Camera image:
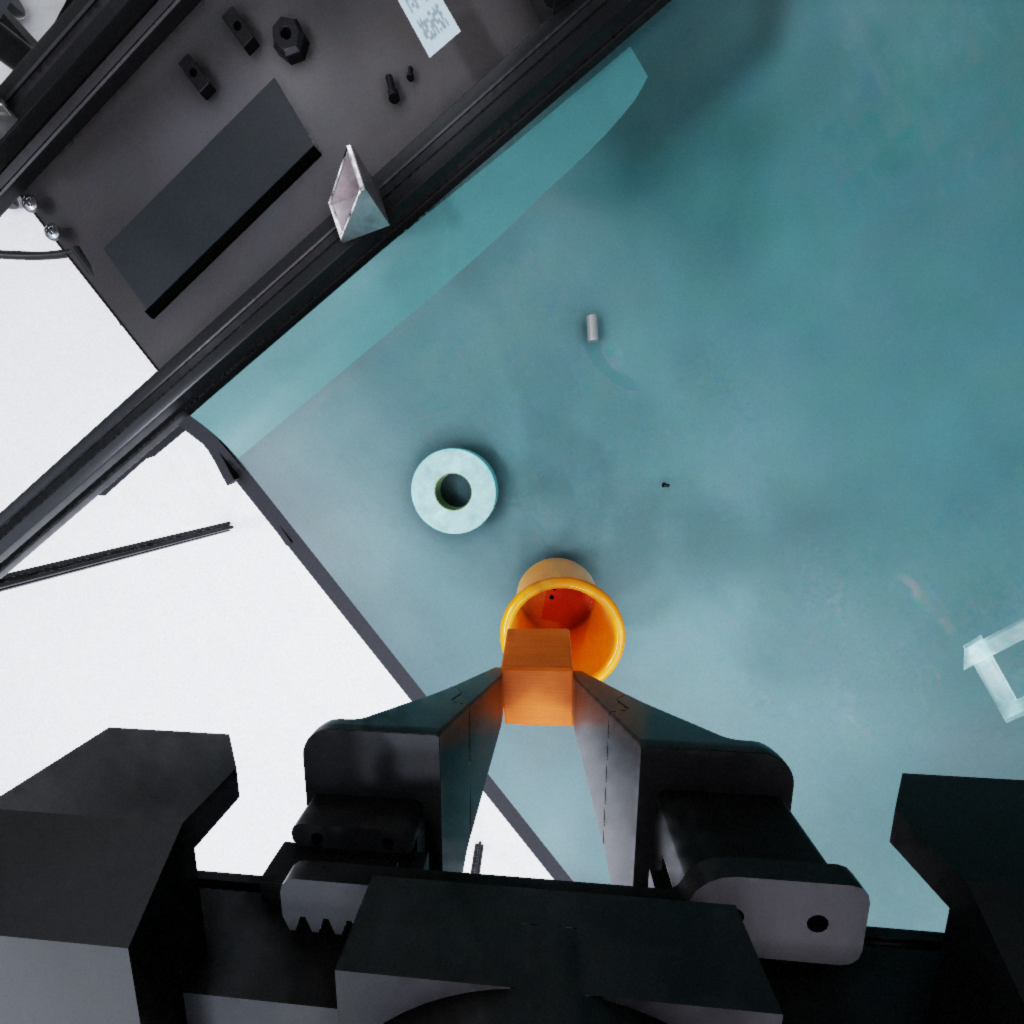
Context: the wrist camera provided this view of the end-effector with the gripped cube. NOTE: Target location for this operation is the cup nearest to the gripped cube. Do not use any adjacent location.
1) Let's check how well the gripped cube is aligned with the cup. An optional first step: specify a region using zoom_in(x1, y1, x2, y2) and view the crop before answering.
zoom_in(420, 510, 680, 770)
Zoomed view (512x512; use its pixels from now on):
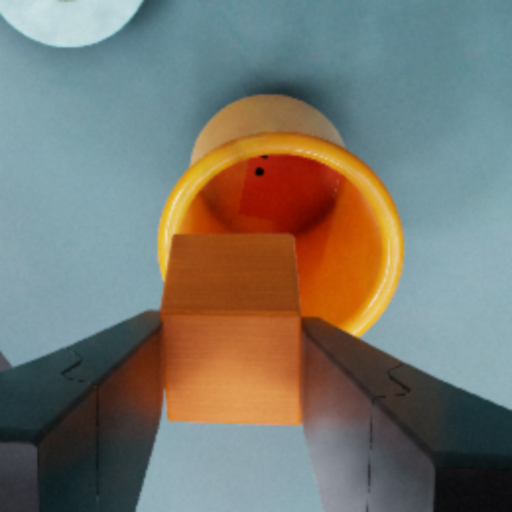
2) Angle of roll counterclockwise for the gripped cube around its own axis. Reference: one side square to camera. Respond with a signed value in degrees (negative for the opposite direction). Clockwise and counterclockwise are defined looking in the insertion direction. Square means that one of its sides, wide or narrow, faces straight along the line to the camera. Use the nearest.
4
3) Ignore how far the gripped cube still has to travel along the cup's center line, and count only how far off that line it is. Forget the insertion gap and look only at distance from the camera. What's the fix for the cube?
Move it away from the camera.
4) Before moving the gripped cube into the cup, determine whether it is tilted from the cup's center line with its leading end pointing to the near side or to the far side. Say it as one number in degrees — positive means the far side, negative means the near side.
-8
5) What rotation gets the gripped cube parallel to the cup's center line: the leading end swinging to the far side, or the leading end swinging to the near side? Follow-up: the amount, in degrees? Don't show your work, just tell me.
far side, 8 deg
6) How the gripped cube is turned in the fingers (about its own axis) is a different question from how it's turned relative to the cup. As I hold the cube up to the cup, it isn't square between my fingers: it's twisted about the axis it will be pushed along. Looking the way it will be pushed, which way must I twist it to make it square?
Clockwise
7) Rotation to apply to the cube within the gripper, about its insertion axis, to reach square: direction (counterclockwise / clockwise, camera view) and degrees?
clockwise, 3°
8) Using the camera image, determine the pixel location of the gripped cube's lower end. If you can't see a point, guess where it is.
x=234, y=283
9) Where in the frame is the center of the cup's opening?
x=279, y=253
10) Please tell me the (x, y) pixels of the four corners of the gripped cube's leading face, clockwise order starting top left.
x=171, y=231, x=294, y=232, x=295, y=332, x=178, y=331
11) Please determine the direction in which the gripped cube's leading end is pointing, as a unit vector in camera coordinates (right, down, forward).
[0.09, -0.30, 0.95]
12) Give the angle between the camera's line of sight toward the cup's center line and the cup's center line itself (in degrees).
27 deg
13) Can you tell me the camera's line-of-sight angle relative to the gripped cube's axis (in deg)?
37 deg
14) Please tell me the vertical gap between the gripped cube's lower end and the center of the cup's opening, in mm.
22.8 mm
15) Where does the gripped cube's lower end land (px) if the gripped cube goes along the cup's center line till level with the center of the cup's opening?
x=234, y=234
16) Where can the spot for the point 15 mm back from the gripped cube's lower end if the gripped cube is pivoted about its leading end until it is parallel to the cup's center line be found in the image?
x=234, y=322
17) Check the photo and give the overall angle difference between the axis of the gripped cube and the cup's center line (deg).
8 deg
